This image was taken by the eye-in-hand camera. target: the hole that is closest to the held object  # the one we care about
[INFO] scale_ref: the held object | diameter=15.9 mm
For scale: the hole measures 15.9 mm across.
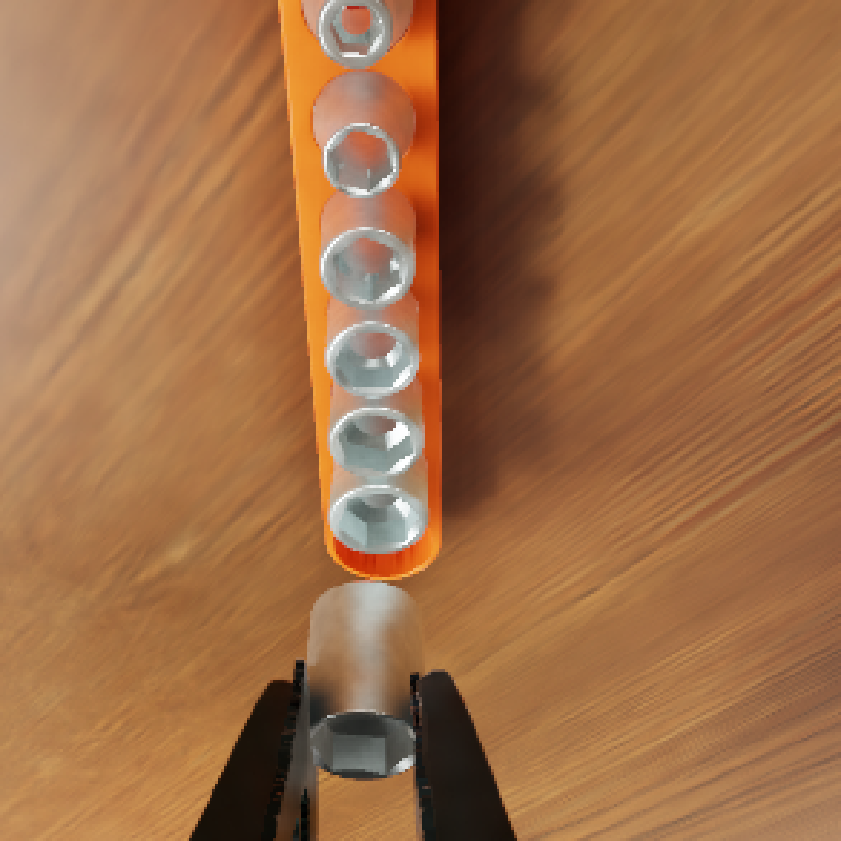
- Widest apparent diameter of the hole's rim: 99 px
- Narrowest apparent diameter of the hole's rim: 67 px
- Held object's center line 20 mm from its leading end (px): (362, 744)
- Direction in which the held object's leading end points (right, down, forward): [0.01, -0.61, 0.79]
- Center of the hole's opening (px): (383, 544)
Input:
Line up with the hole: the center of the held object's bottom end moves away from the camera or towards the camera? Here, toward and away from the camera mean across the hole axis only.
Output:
Away
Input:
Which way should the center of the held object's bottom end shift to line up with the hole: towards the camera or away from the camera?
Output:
Away
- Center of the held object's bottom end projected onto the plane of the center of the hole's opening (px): (369, 524)
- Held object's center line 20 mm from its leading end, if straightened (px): (363, 747)
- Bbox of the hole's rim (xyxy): [334, 509, 433, 576]
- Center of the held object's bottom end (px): (366, 616)
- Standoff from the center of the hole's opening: 18.0 mm
